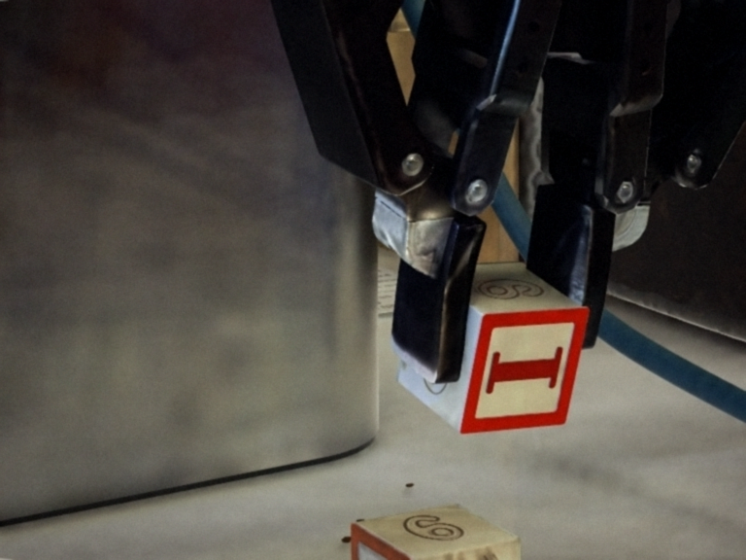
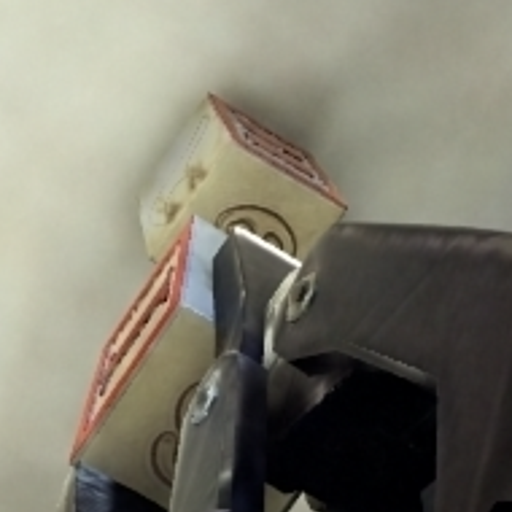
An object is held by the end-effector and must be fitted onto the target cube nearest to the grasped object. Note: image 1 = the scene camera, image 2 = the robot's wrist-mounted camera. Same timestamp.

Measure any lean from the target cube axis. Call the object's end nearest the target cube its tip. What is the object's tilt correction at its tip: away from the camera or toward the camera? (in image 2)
The tip needs 5° toward the camera.
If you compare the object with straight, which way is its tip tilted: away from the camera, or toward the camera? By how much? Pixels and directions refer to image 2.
Away from the camera, 5 degrees
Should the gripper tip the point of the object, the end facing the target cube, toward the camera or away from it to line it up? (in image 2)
Toward the camera
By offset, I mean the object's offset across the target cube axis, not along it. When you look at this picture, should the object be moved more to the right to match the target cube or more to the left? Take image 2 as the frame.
right
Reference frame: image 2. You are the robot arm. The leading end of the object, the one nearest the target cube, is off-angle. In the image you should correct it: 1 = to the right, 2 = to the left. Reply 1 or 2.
2
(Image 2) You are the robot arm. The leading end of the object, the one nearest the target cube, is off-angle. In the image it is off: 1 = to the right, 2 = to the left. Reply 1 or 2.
1
